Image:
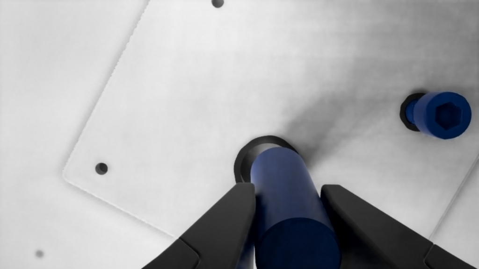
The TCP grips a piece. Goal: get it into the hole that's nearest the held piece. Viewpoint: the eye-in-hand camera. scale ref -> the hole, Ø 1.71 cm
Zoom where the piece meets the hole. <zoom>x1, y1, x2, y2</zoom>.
<zoom>180, 69, 380, 269</zoom>
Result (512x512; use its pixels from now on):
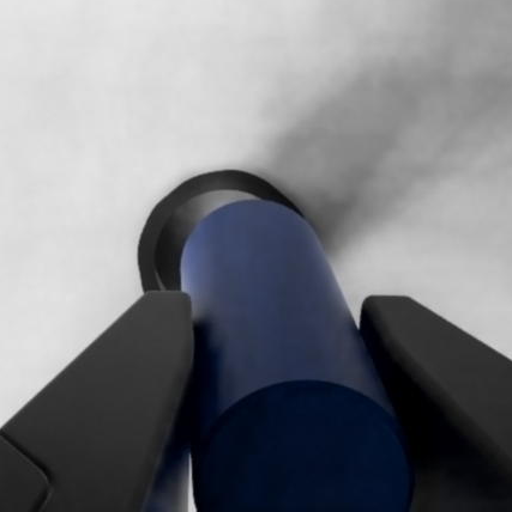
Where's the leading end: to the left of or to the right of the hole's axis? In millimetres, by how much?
2 mm right
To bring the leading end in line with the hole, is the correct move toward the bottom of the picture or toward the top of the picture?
Down
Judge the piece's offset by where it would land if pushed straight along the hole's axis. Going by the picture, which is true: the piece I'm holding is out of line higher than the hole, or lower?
higher
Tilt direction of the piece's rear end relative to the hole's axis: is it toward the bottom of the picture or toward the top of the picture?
Down
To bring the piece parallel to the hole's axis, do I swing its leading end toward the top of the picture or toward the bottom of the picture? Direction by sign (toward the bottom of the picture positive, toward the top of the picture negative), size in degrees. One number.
8
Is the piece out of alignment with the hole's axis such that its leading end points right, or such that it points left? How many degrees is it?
1° right
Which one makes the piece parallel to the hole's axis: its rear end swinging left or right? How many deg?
1° right
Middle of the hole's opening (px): (225, 260)
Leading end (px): (252, 267)
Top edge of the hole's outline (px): (226, 189)
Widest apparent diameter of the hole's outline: 143 px
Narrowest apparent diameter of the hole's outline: 139 px
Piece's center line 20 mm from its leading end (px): (268, 333)
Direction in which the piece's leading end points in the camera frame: [0.01, -0.24, 0.97]
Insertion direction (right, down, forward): [-0.01, -0.10, 0.99]
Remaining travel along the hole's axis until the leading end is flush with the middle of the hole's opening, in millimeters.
Unclear when looking along the axis: probably 0 to 11 mm. A side view would help.
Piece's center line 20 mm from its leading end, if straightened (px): (271, 305)
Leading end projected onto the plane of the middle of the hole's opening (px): (245, 254)
